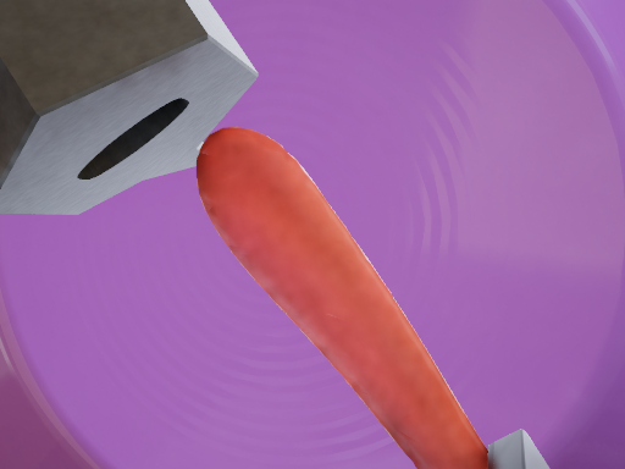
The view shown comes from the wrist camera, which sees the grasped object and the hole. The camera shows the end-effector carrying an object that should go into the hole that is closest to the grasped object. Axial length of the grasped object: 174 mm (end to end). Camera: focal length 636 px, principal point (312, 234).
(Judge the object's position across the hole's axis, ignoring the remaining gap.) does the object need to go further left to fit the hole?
yes
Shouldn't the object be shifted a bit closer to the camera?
No
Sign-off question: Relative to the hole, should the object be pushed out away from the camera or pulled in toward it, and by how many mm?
Out away from the camera, 6.4 mm
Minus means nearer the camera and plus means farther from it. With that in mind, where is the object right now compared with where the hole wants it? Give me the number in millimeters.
-6.4 mm
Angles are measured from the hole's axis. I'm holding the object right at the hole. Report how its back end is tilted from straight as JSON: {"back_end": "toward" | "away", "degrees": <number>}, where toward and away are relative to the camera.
{"back_end": "away", "degrees": 5}
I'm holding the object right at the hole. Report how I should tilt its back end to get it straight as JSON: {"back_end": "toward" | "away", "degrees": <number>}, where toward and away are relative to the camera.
{"back_end": "toward", "degrees": 5}
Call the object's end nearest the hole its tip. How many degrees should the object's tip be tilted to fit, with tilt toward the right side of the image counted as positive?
2°
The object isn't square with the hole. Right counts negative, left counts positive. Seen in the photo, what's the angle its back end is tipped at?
-2°
